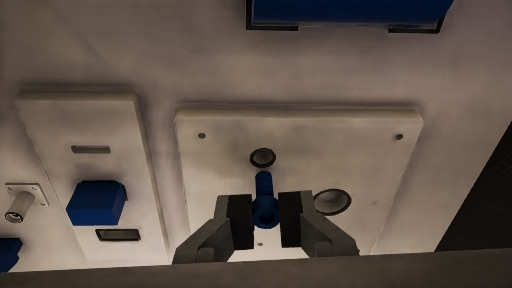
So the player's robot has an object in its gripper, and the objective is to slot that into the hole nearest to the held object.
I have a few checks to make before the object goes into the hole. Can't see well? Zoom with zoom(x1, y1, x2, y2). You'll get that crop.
zoom(210, 110, 320, 220)
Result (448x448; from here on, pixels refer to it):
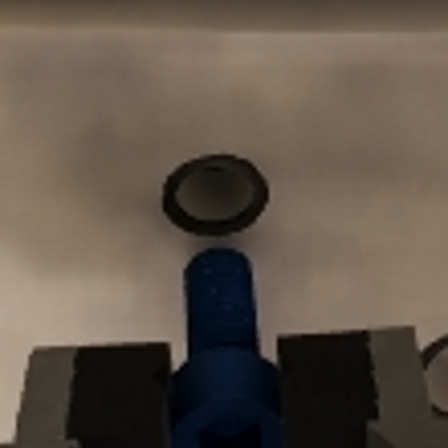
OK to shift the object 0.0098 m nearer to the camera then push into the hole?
Not yet. Swing the object's tail end 6.4° further from the camera, pivoting on its leading end. Then make that move, and guide it straight in.
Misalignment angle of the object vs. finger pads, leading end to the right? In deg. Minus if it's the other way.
-2.1
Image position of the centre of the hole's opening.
(215, 196)
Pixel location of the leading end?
(218, 273)
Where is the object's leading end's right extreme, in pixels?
(252, 271)
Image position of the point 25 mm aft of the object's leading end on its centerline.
(228, 422)
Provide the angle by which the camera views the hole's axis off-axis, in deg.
42.2°
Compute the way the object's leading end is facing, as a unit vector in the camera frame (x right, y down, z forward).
[-0.02, -0.55, 0.83]
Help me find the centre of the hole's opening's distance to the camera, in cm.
17.3 cm
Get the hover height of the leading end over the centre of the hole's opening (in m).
0.0028 m
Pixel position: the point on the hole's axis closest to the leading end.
(216, 213)
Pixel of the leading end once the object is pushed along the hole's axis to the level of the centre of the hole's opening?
(217, 257)
